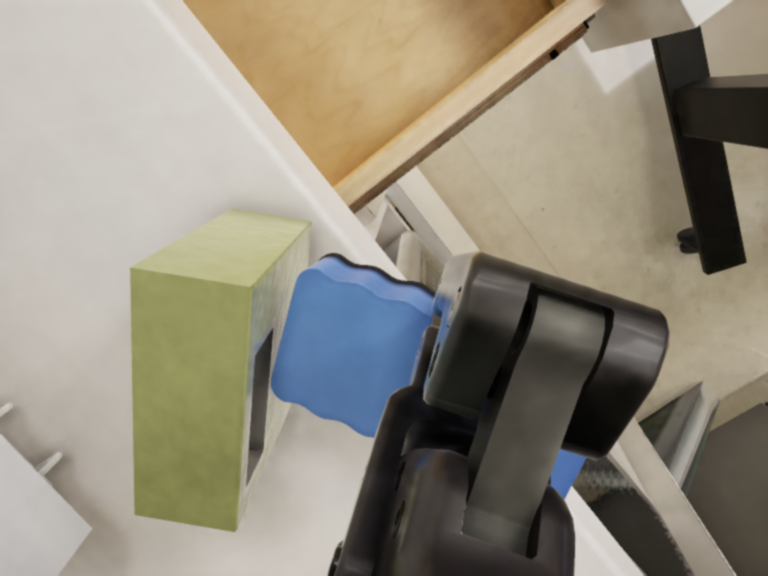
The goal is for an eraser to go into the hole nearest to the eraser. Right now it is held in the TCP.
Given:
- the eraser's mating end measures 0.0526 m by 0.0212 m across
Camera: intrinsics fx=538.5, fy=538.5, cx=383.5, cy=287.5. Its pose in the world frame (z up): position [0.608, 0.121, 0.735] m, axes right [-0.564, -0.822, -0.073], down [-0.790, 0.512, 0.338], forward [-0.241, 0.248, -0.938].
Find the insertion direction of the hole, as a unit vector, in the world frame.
[0.68, 0.73, 0.00]

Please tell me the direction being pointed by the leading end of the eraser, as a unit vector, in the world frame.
[0.77, 0.62, -0.18]

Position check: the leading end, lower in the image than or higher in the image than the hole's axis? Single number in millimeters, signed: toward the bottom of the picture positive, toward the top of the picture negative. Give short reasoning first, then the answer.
Leading end at (293, 320), hole at (259, 407)
Gap along the axis ≈ 6.3 mm
Pushed straight in, it lands at (276, 318)
Its miss has a component of 91.3 px toward the top of the picture
Scale that way ≈ 2.87 px/mm
Offset = 91.3 / 2.87 = 31.8 mm
So: -31.8

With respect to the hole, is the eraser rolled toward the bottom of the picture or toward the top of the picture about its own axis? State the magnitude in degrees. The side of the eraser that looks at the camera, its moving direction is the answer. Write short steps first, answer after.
Across its leading end, its midline runs from (279, 375) to (309, 261)
Matched to the hole, that would run from (279, 375) to (308, 261)
So it's rolled about 1° toward the top of the picture
So: Up, 1°

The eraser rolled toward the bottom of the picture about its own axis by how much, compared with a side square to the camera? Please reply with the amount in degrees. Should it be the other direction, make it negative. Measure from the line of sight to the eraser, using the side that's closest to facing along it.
27

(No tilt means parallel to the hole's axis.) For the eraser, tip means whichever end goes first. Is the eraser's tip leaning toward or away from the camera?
It's leaning away from the camera.

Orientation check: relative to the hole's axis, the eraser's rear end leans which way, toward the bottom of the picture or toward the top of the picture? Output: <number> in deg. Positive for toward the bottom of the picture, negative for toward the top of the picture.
12
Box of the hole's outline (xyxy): [245, 326, 273, 490]
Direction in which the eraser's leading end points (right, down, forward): [-0.93, -0.35, 0.14]
